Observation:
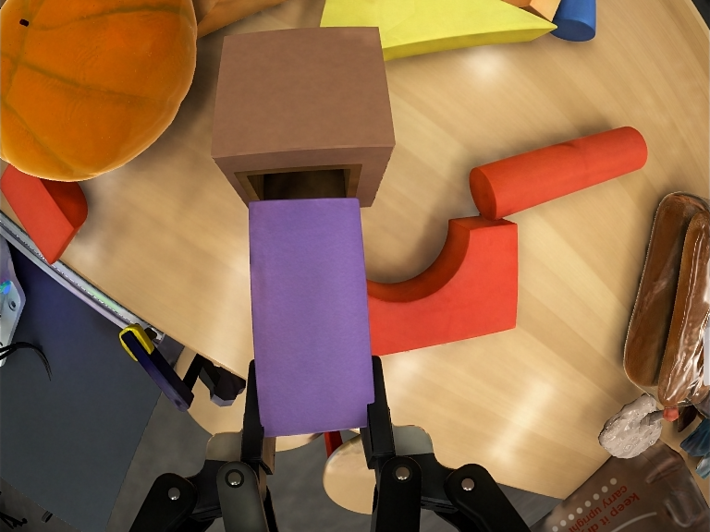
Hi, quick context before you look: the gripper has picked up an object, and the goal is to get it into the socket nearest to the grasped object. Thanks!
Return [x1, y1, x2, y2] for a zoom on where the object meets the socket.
[80, 80, 480, 480]
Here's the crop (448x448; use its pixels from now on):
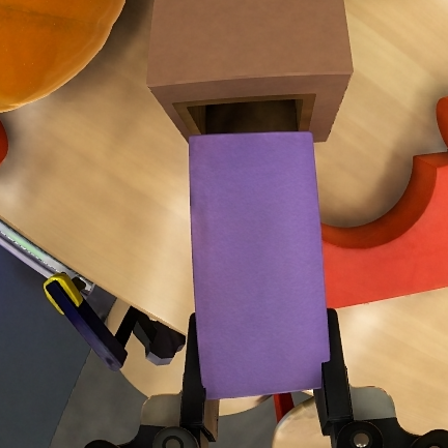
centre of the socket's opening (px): [248, 123]
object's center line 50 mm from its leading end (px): [258, 302]
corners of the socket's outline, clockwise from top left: [185, 106], [303, 98], [297, 136], [206, 142]
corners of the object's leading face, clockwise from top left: [188, 134], [313, 130], [294, 164], [198, 167]
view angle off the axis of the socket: 70 deg
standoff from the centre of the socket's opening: 12.6 mm
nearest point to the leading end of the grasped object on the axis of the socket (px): [249, 156]
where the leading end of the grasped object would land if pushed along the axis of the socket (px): [247, 116]
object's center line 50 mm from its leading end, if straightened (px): [257, 302]
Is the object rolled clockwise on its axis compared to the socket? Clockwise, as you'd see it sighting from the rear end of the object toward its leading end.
yes
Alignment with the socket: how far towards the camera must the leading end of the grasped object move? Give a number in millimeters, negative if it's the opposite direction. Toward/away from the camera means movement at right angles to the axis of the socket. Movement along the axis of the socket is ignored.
-7.1
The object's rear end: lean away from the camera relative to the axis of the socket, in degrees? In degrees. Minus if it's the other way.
-1
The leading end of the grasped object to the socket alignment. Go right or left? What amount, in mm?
right, 0.4 mm
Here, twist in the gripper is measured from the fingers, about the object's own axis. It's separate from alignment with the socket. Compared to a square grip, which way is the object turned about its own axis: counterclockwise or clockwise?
clockwise
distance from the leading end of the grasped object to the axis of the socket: 7.1 mm
